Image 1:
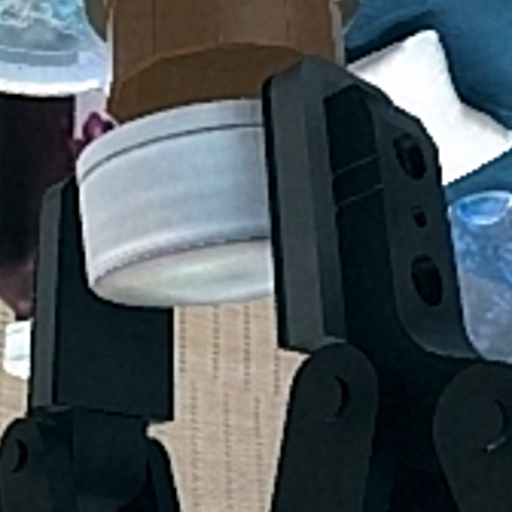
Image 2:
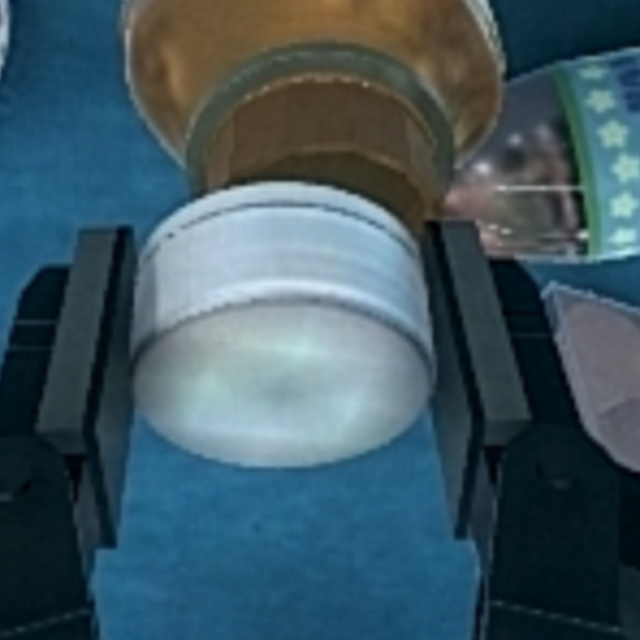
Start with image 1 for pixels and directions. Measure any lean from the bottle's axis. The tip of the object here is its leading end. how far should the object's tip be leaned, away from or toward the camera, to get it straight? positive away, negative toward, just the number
+5°
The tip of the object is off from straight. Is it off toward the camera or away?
toward
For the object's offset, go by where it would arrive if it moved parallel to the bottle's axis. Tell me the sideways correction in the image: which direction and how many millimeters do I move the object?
Right, 2 mm
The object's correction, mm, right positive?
2 mm
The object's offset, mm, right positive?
-2 mm
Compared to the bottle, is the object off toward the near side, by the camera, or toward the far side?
Toward the far side, 7 mm.
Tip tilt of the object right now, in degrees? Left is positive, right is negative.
+6°
